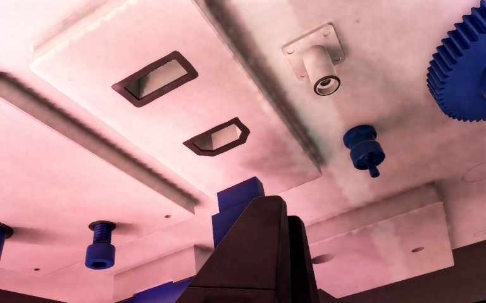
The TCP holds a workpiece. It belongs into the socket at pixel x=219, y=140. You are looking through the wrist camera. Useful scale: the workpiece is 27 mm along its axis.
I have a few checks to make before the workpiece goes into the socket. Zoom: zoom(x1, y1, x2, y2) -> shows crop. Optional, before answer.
zoom(150, 80, 310, 240)
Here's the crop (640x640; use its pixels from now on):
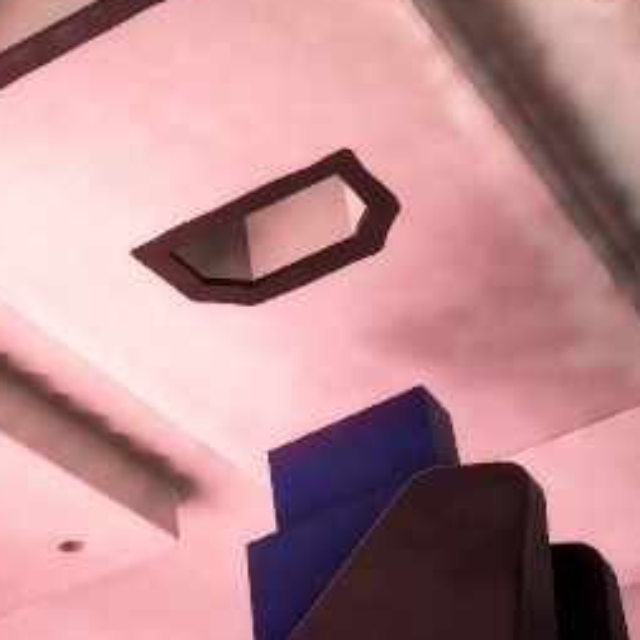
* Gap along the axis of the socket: 15.6 mm
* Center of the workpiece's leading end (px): [363, 437]
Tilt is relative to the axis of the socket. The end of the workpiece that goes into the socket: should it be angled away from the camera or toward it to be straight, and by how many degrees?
Toward the camera, 5°
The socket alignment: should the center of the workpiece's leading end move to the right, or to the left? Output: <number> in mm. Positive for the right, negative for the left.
-5.1
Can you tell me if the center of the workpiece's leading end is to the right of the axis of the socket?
Yes
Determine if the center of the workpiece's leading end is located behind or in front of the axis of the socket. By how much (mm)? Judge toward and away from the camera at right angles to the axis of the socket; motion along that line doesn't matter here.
12.3 mm behind
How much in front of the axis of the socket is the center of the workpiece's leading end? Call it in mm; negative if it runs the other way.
-12.3
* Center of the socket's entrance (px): [277, 240]
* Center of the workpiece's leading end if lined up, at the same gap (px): [298, 377]
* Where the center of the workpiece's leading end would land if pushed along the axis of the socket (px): [340, 306]
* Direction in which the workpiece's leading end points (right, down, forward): [-0.13, -0.75, 0.65]
